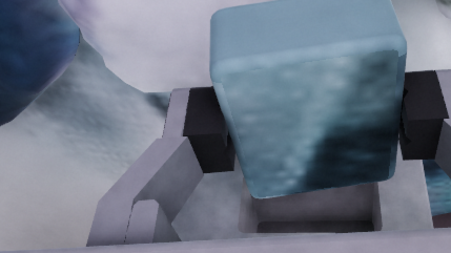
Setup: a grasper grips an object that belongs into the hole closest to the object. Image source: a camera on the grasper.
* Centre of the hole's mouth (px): (309, 200)
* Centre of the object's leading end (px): (318, 163)
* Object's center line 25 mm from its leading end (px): (312, 117)
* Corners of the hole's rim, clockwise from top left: (243, 172), (377, 170), (383, 232), (236, 233)
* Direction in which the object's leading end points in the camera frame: [0.11, 0.67, 0.73]
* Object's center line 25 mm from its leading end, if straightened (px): (314, 116)

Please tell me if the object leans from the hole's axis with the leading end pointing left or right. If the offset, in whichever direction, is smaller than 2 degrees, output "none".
none

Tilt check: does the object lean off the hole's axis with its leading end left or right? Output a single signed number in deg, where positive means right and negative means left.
1

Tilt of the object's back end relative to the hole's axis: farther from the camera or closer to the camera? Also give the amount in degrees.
1 degree closer

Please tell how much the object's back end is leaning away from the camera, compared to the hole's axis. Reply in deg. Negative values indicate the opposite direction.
-1

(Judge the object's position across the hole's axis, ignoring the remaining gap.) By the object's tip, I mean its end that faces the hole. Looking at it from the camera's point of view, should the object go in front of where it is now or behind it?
front

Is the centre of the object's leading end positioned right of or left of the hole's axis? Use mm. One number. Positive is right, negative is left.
4.4

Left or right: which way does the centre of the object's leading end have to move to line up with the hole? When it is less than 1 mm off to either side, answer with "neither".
Left

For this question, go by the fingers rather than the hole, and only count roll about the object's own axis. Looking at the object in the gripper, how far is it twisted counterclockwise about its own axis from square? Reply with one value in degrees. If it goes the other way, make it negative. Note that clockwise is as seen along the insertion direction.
5

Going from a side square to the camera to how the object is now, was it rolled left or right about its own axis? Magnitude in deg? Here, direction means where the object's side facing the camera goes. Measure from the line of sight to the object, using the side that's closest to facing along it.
1 degree right

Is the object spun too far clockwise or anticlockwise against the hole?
anticlockwise

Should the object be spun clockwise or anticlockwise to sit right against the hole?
clockwise
